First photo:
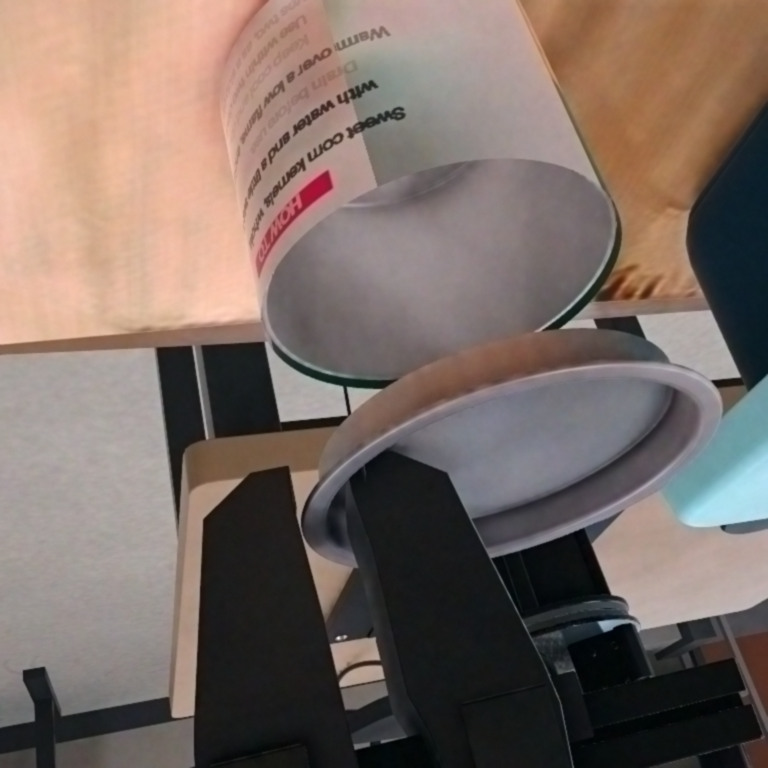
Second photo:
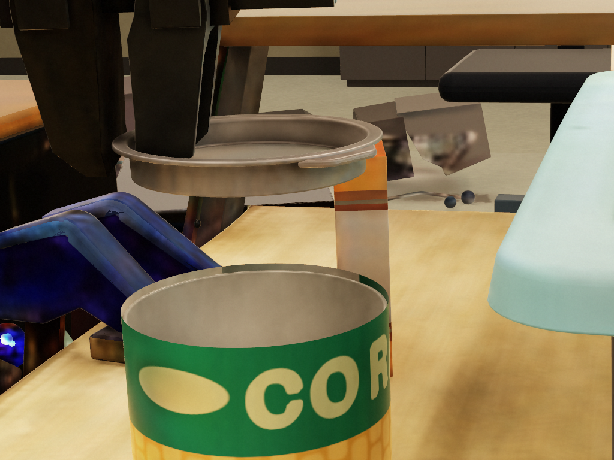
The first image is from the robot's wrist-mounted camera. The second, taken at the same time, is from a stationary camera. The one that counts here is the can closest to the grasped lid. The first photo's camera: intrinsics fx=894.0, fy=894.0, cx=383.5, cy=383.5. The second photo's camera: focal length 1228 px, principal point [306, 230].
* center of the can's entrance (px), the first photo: [441, 283]
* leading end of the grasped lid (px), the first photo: [494, 435]
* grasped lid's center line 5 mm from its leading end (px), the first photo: [503, 463]
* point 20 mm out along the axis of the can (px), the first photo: [471, 378]
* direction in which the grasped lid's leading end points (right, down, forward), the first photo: [-0.23, -0.84, 0.49]
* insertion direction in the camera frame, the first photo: [-0.22, -0.85, 0.48]
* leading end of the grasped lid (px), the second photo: [248, 171]
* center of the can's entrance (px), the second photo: [255, 308]
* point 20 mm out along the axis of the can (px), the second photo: [251, 229]
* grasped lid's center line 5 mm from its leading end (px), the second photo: [247, 150]
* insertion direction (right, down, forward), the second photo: [0.04, 0.97, 0.26]
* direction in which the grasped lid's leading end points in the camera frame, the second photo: [0.03, 0.97, 0.25]
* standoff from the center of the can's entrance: 33.3 mm
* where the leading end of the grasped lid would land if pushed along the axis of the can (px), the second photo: [255, 302]
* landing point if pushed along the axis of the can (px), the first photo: [439, 267]

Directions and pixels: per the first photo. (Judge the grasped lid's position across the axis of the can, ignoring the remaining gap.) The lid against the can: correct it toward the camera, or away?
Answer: away

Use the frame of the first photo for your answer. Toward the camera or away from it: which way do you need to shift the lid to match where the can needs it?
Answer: Away

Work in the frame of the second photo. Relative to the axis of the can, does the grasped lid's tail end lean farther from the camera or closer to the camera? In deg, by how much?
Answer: farther, 1°

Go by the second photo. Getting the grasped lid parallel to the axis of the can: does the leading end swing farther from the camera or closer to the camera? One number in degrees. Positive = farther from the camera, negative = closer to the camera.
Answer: 1
